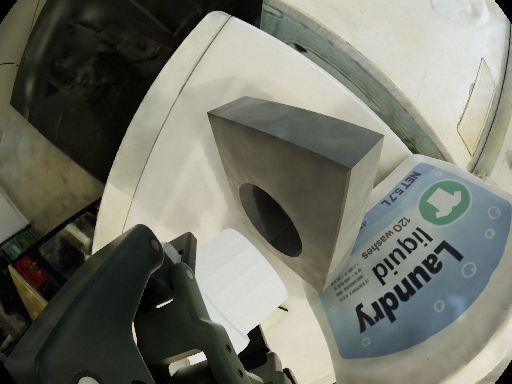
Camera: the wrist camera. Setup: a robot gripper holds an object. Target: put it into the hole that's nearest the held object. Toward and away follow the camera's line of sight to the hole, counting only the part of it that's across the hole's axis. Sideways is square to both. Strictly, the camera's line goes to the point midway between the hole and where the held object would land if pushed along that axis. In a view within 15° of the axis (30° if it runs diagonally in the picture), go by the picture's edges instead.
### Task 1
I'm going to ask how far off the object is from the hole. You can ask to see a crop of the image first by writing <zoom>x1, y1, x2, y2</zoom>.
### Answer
<zoom>170, 160, 370, 360</zoom>
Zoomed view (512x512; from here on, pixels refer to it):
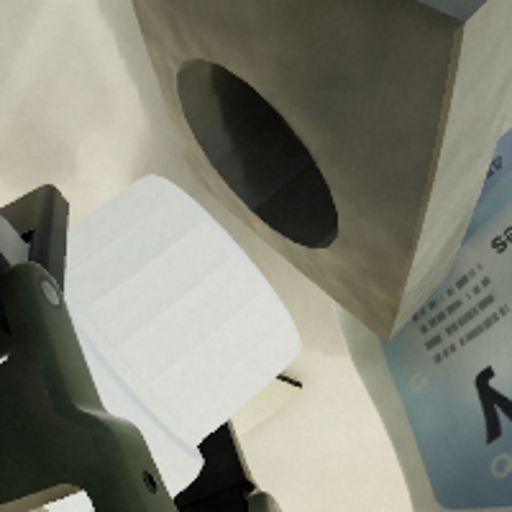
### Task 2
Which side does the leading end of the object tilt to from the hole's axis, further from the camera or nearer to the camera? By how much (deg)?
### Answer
0.6° nearer
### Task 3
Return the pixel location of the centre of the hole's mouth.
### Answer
(250, 159)
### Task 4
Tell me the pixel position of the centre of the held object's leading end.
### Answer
(222, 264)
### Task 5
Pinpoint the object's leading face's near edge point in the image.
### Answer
(248, 253)
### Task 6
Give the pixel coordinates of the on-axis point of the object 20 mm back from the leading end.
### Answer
(158, 315)
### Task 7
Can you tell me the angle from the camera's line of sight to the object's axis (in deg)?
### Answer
79.3
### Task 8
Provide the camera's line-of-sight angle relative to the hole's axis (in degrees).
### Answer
69.3
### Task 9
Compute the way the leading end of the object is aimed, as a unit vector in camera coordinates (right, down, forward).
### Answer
[0.75, -0.53, 0.38]
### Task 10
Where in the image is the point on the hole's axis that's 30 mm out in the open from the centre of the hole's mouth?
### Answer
(158, 231)
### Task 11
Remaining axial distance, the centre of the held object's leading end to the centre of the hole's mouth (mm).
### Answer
22.6 mm
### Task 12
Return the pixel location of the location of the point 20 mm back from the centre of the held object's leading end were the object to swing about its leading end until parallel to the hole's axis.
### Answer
(159, 315)
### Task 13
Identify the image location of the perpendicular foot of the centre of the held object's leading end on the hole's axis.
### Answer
(182, 212)
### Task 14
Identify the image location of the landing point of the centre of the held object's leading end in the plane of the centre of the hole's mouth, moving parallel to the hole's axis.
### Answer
(287, 208)
